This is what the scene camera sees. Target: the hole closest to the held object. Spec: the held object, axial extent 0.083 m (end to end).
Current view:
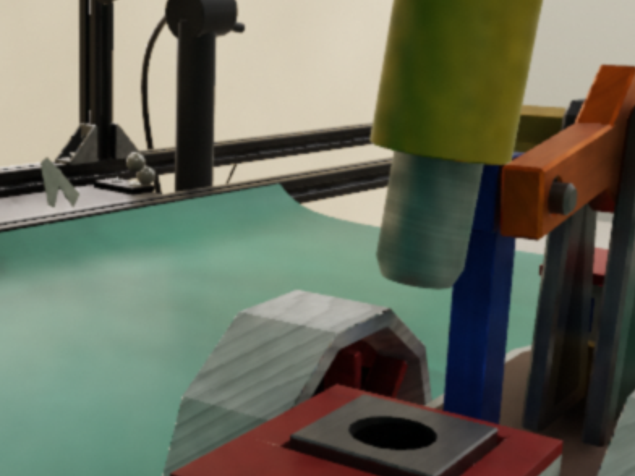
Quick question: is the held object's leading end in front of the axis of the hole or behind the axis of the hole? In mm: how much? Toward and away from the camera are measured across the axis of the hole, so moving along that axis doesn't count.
In front, 0.1 mm
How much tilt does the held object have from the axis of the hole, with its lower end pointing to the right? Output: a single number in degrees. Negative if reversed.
-6
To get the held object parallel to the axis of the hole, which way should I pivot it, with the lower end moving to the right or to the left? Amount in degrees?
Right, 6 deg
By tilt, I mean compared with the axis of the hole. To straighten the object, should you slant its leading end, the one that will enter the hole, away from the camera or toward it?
away
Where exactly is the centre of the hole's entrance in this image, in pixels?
(392, 432)
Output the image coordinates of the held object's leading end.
(416, 279)
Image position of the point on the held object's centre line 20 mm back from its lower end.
(438, 158)
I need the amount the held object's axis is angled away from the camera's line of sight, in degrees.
78 deg
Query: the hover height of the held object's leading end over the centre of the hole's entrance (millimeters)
27.0 mm
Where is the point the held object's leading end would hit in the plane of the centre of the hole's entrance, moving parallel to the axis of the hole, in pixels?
(405, 434)
